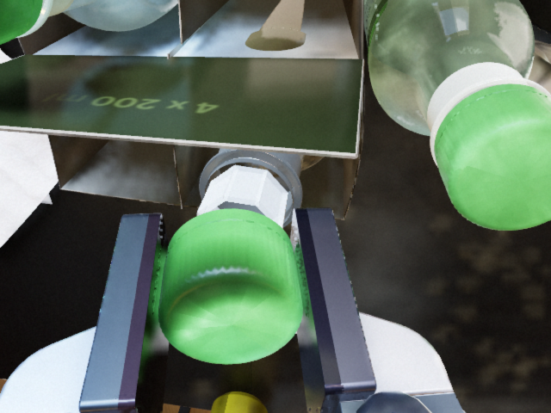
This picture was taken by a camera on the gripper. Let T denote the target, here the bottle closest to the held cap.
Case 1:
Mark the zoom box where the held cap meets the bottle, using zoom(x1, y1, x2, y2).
zoom(160, 150, 360, 350)
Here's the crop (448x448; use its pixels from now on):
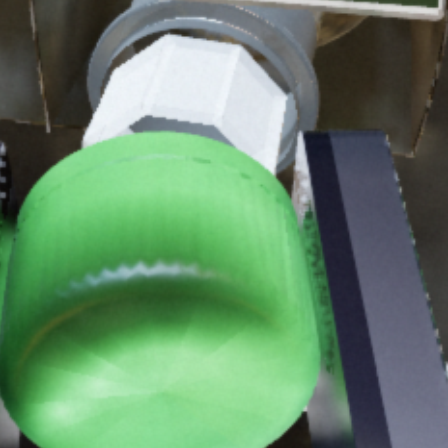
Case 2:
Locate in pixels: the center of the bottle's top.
[175, 185]
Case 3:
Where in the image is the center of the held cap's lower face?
[159, 243]
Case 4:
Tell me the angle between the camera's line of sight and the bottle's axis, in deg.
41
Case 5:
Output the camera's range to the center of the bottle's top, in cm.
9.9 cm
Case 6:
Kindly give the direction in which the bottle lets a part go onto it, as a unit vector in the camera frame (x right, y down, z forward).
[0.13, -0.58, 0.81]
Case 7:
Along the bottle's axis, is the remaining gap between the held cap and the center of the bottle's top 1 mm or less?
no
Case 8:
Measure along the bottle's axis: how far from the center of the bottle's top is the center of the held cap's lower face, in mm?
10.2 mm
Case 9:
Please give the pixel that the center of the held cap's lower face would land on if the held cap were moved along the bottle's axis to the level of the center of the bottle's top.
[180, 174]
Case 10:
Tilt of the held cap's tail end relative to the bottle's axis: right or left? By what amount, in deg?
12° right
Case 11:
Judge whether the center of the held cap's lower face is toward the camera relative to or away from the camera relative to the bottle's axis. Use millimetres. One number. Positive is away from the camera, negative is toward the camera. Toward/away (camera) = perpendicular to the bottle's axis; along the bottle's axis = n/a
-1.6
